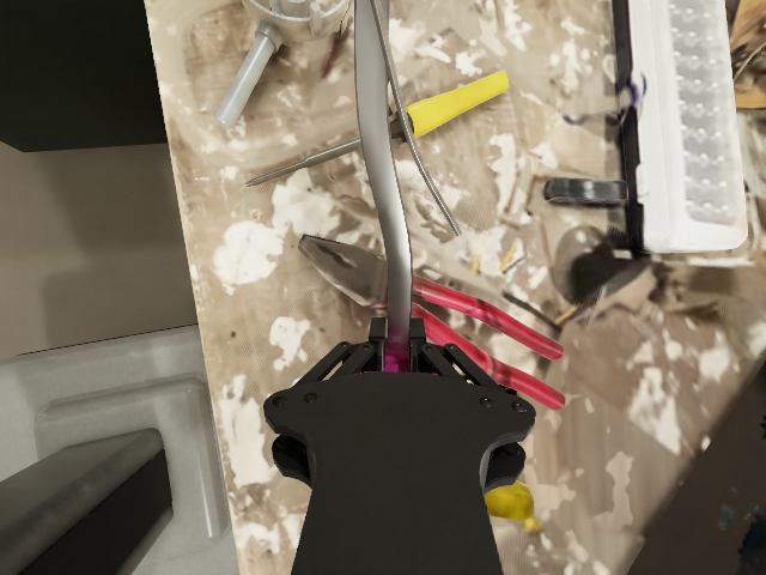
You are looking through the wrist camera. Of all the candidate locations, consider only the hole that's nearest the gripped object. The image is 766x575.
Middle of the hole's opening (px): (398, 361)
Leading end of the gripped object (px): (397, 348)
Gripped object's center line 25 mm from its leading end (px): (395, 308)
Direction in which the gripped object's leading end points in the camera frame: [0.07, 0.89, 0.44]
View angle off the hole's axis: 57°
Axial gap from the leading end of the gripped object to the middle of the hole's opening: 5.5 mm
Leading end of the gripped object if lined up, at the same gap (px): (398, 352)
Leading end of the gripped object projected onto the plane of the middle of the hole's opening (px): (397, 357)
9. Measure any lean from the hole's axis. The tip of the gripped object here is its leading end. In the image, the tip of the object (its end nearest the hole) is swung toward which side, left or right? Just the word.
right
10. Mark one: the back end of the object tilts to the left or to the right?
left
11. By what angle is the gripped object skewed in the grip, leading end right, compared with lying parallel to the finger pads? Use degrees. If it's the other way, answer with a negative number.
4
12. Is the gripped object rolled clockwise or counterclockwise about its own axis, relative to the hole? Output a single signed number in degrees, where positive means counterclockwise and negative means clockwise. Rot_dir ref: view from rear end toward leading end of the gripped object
-14
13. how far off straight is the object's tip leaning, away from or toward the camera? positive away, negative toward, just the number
+7°
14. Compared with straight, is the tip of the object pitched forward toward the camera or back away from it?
The tip is pitched back away from the camera.
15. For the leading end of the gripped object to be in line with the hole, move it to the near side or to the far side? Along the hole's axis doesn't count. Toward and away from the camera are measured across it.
Near side
